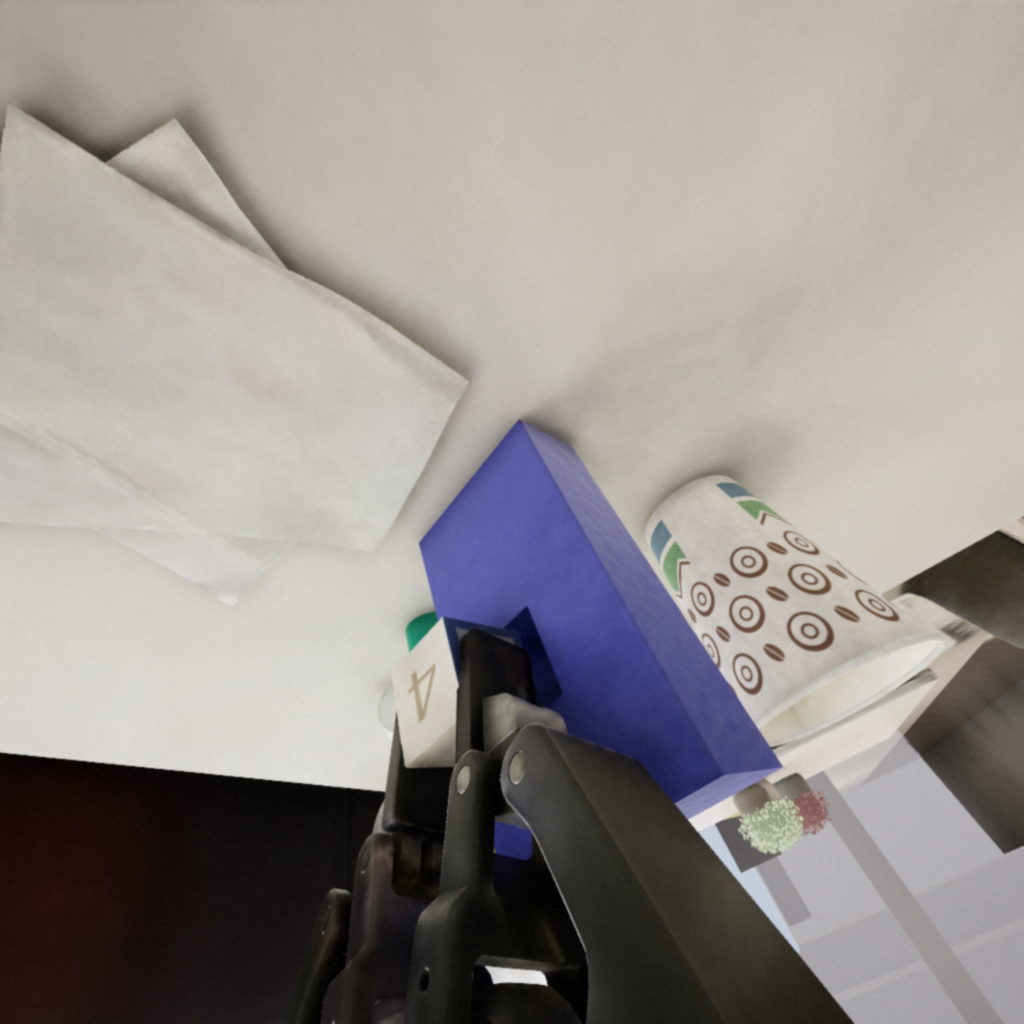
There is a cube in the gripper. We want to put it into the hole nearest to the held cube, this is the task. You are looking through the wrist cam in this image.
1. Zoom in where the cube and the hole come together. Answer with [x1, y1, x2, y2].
[250, 540, 590, 880]
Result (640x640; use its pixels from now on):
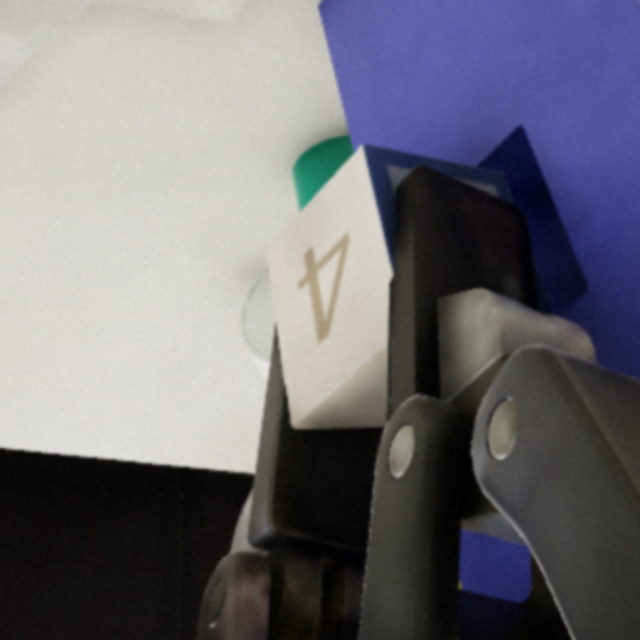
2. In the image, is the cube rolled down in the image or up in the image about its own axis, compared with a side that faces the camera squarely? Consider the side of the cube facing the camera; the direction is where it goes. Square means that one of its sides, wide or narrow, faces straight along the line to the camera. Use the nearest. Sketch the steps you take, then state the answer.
Across its leading end, its midline runs from (453, 218) to (503, 383)
Square to the camera, that would run from (484, 204) to (468, 393)
So it's rolled about 33° up in the image
Answer: Up
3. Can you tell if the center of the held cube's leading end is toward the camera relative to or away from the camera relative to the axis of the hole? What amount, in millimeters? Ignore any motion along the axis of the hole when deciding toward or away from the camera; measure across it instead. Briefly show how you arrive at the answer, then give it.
Leading end at (476, 295), hole at (494, 252)
Gap along the axis ≈ 0.9 mm
Pushed straight in, it lands at (480, 296)
Its miss has a component of 11.1 px away from the camera
Scale that way ≈ 3.94 px/mm
Offset = 11.1 / 3.94 = 2.8 mm
Answer: 2.8 mm away
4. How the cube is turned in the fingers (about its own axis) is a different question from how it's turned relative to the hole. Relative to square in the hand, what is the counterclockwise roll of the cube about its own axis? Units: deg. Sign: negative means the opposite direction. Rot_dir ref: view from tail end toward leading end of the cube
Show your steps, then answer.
Across its leading end, its midline runs from (453, 218) to (503, 383)
Square in the fingers, that would run from (453, 219) to (503, 383)
So it's rolled about 0°
Answer: 0
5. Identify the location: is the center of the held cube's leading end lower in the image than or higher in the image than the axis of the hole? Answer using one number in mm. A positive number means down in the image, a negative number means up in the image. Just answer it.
7.2
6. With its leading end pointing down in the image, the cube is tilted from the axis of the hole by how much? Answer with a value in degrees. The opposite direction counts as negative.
2
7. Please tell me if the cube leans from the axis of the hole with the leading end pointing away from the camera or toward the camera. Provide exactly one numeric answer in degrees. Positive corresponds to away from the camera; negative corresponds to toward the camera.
-1
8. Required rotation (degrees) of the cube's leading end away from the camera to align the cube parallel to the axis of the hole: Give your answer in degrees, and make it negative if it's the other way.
1
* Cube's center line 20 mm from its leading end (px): (381, 287)
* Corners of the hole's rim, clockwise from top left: (418, 222), (521, 122), (589, 289), (466, 388)
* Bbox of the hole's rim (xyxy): [418, 122, 589, 388]
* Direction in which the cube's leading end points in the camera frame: [0.74, 0.30, 0.60]
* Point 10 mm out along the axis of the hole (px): (450, 247)
